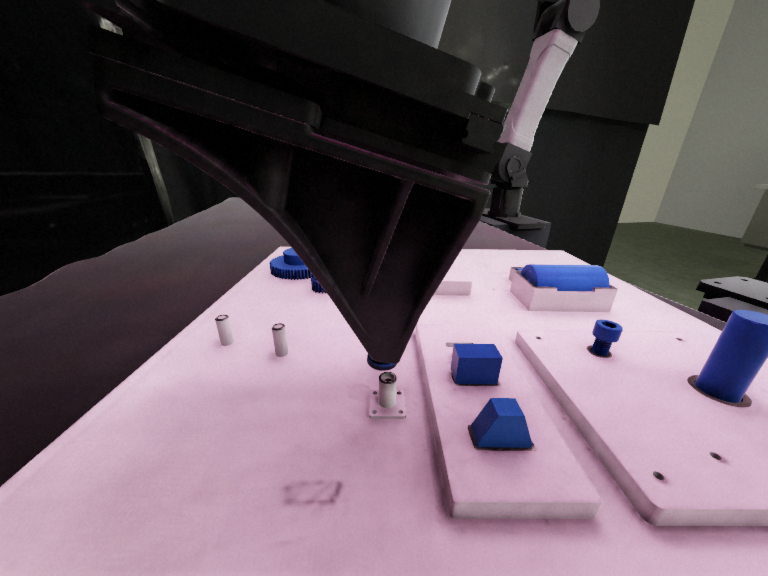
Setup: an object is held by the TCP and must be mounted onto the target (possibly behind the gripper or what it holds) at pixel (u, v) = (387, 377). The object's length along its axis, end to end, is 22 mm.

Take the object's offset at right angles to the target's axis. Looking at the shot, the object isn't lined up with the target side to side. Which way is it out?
Left
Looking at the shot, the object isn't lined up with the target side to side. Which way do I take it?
Right
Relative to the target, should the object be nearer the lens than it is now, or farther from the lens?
Nearer
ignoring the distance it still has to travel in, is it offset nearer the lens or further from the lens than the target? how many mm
further from the lens, 3 mm
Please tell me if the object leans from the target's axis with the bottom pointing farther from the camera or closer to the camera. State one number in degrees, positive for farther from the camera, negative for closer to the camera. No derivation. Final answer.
-1
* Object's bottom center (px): (382, 361)
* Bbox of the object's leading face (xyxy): [367, 352, 397, 371]
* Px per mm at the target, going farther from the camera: 1.4
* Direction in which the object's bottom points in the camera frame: [-0.05, 0.92, 0.38]
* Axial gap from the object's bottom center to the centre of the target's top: 6 mm
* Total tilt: 2°
